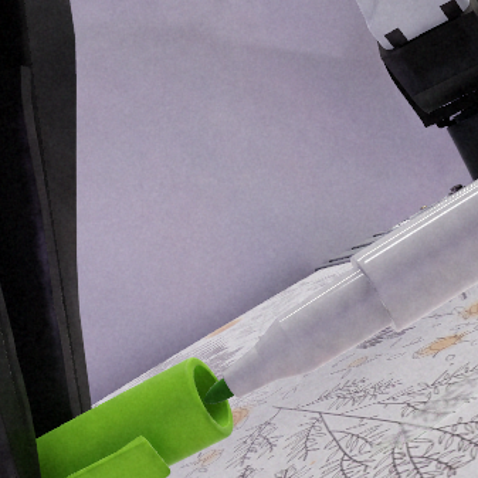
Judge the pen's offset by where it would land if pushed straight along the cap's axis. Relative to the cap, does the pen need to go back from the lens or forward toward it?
Back from the lens, 5 mm.

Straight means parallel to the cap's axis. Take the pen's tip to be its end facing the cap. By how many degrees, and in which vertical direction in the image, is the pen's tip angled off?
6° down

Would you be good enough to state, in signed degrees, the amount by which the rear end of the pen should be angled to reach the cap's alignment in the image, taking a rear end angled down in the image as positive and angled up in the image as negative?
+6°

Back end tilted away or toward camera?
away
